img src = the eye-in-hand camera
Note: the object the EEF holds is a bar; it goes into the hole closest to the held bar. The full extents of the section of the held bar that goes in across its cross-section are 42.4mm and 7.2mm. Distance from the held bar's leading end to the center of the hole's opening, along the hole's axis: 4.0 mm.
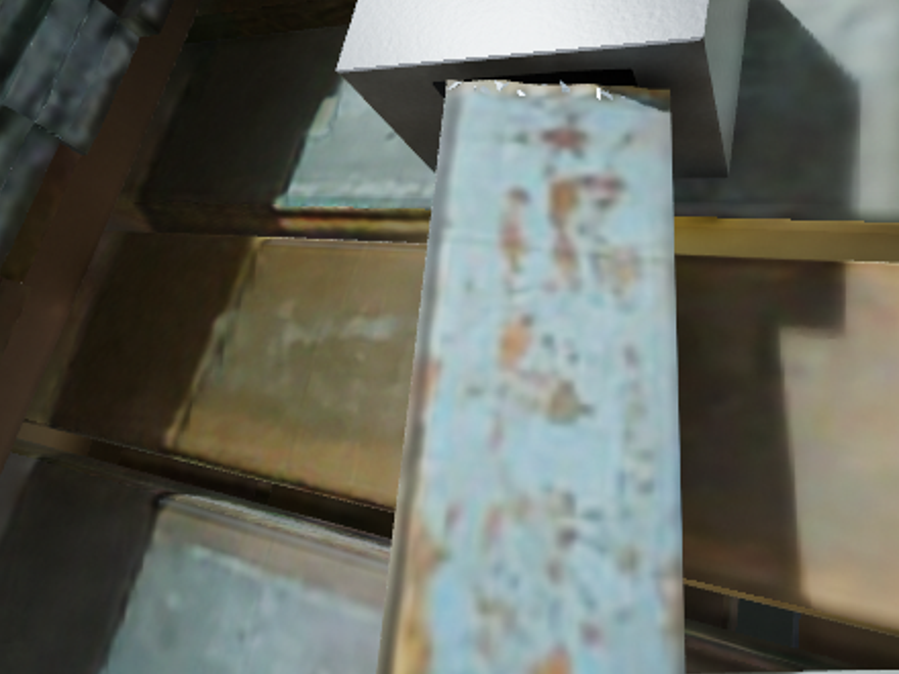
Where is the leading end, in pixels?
(557, 90)
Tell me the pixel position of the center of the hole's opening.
(531, 87)
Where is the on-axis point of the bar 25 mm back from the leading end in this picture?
(551, 204)
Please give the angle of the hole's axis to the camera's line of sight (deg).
57
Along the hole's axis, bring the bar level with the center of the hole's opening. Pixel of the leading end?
(560, 73)
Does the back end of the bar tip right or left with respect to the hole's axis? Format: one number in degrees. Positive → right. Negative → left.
+7
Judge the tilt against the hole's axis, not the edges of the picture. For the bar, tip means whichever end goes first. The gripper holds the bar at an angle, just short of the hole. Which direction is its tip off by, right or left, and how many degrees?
Left, 7 degrees
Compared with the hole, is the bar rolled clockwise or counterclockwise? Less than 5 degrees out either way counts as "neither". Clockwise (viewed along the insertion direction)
Clockwise
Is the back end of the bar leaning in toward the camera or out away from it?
toward
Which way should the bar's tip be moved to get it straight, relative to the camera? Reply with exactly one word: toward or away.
toward
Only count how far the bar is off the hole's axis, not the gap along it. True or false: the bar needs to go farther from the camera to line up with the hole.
True
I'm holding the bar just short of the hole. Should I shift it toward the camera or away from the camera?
I should shift it away from the camera.
